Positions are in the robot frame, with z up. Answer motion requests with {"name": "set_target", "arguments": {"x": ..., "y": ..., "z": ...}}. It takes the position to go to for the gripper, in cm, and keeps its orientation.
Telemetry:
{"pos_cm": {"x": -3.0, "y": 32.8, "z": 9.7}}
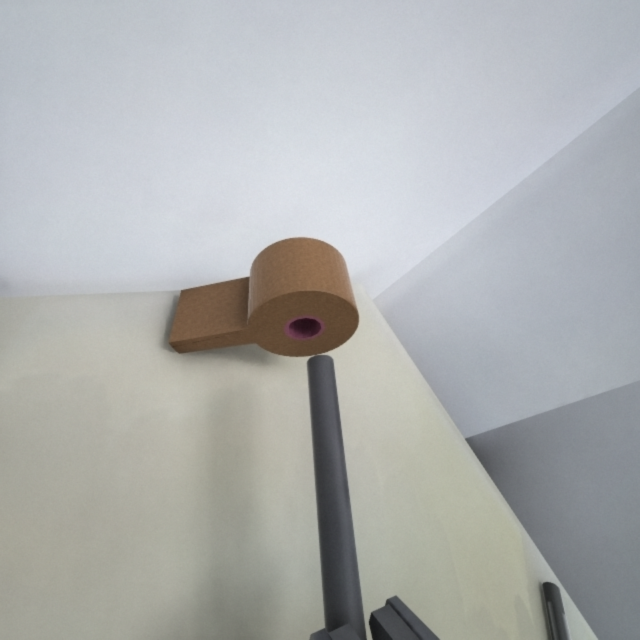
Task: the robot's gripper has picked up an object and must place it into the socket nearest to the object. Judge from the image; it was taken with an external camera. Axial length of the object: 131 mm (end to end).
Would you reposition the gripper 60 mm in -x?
{"name": "set_target", "arguments": {"x": -9.0, "y": 32.8, "z": 9.7}}
